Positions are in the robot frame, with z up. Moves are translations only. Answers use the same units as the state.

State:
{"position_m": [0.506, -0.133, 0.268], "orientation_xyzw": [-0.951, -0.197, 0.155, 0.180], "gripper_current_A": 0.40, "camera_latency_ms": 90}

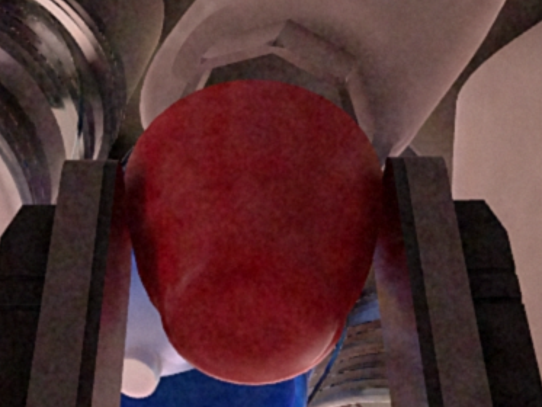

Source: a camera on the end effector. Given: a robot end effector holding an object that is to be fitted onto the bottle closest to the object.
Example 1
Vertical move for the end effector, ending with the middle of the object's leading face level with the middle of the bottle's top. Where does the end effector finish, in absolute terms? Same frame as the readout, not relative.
[0.506, -0.133, 0.260]
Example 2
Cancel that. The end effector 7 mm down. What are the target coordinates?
[0.506, -0.133, 0.261]
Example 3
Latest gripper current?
0.40 A
